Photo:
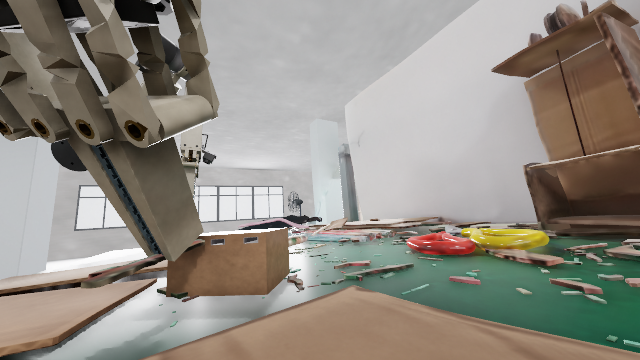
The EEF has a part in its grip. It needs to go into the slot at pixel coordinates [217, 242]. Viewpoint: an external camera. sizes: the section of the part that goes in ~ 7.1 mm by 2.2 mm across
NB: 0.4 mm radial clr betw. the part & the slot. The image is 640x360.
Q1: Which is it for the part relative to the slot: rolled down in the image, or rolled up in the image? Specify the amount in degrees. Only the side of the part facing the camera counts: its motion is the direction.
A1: down, 10°
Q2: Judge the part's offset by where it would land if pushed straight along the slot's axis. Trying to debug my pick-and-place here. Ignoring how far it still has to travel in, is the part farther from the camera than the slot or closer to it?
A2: Farther
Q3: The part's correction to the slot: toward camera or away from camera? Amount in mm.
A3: Toward camera, 8.5 mm.
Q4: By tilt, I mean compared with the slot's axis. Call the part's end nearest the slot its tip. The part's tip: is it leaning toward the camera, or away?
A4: toward
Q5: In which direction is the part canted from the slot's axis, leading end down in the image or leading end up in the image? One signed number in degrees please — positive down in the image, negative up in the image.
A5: -7
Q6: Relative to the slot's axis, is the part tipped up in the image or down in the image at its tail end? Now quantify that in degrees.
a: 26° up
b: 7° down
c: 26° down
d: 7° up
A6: b
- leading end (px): (202, 241)
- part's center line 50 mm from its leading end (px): (109, 275)
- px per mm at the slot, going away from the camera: 1.6
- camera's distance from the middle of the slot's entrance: 14.8 cm
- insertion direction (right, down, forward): [0.13, 0.16, 0.98]
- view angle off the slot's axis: 32°
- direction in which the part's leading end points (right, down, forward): [0.16, 0.02, 0.99]
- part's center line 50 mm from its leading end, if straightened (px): (114, 256)
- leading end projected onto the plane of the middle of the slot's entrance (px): (204, 240)
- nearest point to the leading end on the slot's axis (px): (216, 242)
